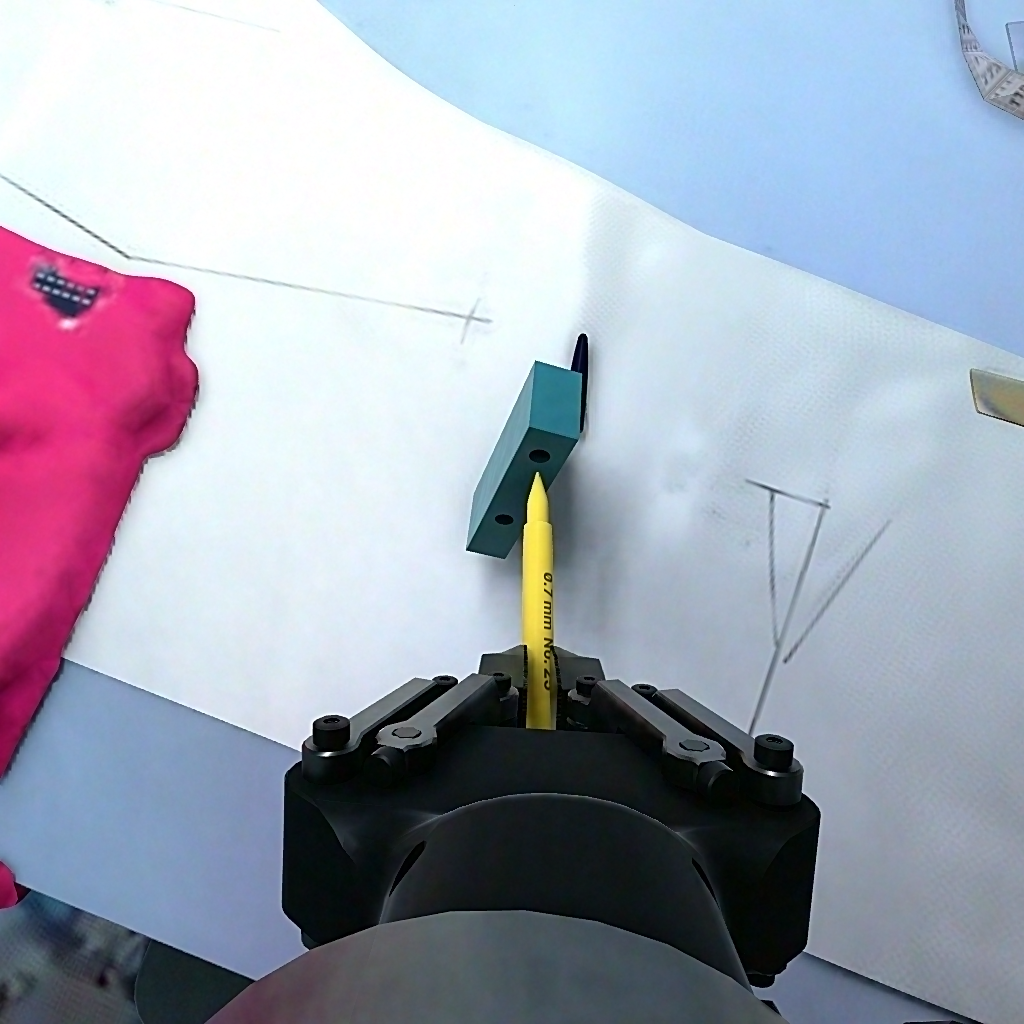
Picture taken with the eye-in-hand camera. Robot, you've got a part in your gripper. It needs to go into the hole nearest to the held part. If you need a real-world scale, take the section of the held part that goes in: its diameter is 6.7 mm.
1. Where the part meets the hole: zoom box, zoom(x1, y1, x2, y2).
zoom(480, 440, 600, 560)
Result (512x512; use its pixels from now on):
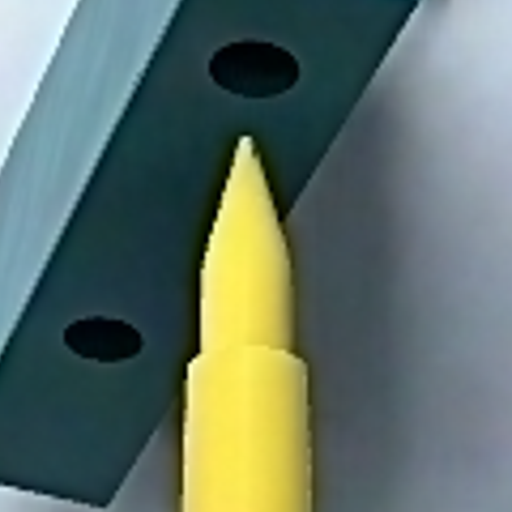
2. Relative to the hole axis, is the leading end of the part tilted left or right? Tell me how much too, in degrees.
left, 4°
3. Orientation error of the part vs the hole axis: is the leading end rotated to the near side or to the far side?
near side
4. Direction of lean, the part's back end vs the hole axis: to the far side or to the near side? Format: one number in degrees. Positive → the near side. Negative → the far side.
-10
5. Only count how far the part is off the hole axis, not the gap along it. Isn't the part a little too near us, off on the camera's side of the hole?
No
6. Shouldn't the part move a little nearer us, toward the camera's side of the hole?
Yes
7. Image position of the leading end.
[246, 135]
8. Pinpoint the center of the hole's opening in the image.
[254, 69]
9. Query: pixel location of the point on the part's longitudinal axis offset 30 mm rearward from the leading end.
[247, 458]
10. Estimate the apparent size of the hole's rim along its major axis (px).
91 px
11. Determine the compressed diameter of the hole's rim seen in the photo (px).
56 px
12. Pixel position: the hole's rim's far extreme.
[252, 97]
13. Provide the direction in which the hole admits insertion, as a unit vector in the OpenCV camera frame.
[0.09, -0.83, 0.55]
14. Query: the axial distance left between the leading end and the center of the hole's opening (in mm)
2.4 mm
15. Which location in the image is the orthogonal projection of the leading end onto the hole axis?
[252, 91]
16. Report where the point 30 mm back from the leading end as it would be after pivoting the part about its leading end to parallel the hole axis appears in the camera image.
[222, 429]
